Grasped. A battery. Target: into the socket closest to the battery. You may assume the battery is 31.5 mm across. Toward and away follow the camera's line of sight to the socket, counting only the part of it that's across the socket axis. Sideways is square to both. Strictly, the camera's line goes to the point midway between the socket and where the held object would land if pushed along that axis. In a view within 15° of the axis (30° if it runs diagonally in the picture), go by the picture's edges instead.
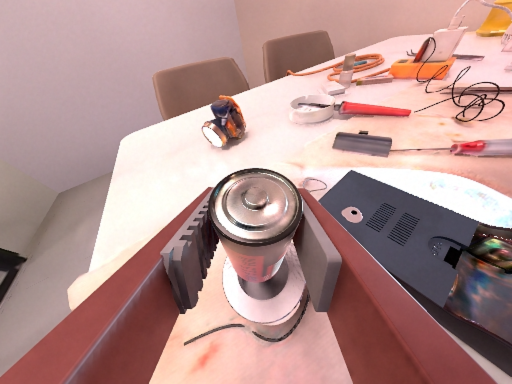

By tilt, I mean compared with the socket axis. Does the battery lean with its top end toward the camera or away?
toward
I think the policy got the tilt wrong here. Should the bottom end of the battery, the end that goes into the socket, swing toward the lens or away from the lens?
toward
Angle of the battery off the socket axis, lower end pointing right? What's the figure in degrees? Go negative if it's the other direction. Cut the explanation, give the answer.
-7.4
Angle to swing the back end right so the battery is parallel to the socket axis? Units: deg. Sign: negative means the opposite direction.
-7.4
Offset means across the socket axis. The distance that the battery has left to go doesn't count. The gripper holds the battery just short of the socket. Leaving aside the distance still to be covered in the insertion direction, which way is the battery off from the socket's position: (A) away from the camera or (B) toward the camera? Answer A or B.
A
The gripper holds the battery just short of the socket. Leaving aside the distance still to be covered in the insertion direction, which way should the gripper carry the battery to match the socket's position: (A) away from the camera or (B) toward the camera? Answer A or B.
B
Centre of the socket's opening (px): (262, 268)
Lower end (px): (256, 253)
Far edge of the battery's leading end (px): (246, 232)
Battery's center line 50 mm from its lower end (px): (255, 210)
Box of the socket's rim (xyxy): [237, 243, 288, 299]
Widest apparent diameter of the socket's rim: 57 px
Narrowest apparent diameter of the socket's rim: 51 px
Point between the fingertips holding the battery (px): (256, 207)
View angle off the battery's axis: 17.3°
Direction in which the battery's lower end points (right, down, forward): [0.01, 0.63, 0.77]
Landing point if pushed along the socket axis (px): (259, 260)
